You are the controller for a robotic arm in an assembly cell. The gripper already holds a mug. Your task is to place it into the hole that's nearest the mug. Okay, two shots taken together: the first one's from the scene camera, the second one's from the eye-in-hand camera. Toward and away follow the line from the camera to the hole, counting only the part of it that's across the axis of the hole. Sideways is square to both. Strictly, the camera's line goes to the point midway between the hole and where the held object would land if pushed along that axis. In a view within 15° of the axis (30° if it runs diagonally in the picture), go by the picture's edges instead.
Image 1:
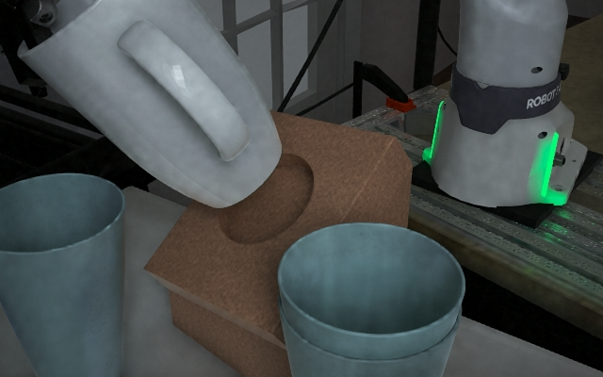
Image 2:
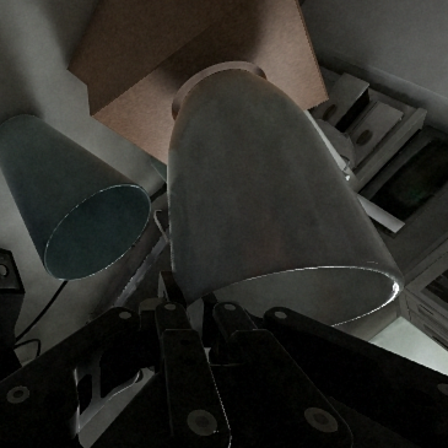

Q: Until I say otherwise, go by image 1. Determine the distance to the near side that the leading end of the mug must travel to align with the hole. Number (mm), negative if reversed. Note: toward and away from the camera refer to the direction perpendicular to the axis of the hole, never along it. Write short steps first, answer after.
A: Image 1: leading end at (244, 173), hole at (265, 197)
Image 2: leading end at (222, 110), hole at (218, 101)
Let g be the gap along the axis, d the offset away from image 1's camera, and s the offset to the right in image 1
s ≈ 0.3 mm
In image 1 it looks 20.4 mm out along the axis: 0.75 g + 0.66 d = 20.4
In image 2 it looks 6.8 mm out along the axis: 0.78 g - 0.62 d + 0.07 s = 6.8
Solving: g = 17.5 mm, d = 11.1 mm
So: 11.1

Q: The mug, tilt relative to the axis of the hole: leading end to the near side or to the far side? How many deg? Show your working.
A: If it were straight, the mug would be seen about 51° from end-on
It's seen about 64° from end-on
Its back end leans 64 - 51 = 13° to the far side, so its leading end points to the near side
So: near side, 13°

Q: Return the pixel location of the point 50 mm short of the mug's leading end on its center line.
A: (195, 119)

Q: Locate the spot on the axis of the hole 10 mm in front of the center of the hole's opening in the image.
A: (257, 188)

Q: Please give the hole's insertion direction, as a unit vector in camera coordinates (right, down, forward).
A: [0.46, 0.57, 0.68]

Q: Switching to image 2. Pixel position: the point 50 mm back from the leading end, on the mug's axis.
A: (237, 161)

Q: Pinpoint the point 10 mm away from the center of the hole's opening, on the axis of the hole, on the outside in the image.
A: (221, 112)

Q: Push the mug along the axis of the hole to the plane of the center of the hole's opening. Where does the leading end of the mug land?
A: (217, 91)

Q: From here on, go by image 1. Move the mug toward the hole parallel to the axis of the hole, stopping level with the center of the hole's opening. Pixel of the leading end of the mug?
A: (258, 188)
